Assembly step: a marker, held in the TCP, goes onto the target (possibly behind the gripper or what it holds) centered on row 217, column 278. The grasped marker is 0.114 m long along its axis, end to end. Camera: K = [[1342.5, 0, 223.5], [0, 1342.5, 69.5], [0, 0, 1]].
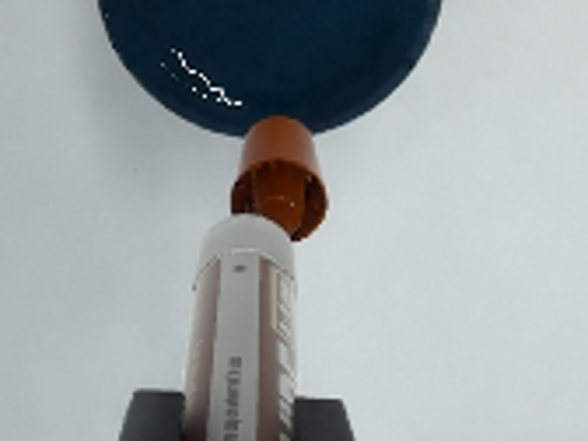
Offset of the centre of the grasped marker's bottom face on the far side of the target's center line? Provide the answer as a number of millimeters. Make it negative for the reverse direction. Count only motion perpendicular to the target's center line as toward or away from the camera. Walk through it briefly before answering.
Leading end at (246, 259), target at (278, 217)
Gap along the axis ≈ 10.3 mm
Pushed straight on, it lands at (247, 230)
Its miss has a component of 14.0 px farther from the camera
Scale that way ≈ 4.66 px/mm
Offset = 14.0 / 4.66 = 3.0 mm
Answer: 3.0
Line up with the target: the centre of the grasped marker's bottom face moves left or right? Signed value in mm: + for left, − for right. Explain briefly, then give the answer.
Leading end at (246, 259), target at (278, 217)
Gap along the axis ≈ 10.3 mm
Pushed straight on, it lands at (247, 230)
Its miss has a component of 31.2 px left
Scale that way ≈ 5.35 px/mm
Offset = 31.2 / 5.35 = 5.8 mm
Answer: -5.8
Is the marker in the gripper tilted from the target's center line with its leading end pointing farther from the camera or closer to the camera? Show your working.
If it were straight, the marker would be seen about 32° from end-on
It's seen about 24° from end-on
Its rear end leans 32 - 24 = 8° closer to the camera, so its leading end points farther from the camera
Answer: farther
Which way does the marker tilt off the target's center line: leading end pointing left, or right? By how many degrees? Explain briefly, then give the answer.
Leading end at (246, 259)
50 mm back along its center line: (240, 400)
If it were straight, that would be at (238, 440)
The difference has a component of 1.2 px right
At about 6.88 px/mm, that's 1.2 / 6.88 = 0.2 mm
Its rear end leans asin(0.2 / 50) = 0° that way
Answer: 0°
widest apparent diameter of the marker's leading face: 99 px
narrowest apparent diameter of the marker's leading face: 91 px
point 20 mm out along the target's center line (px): (278, 275)
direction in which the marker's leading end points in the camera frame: [0.03, -0.27, 0.96]
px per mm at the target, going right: 5.4
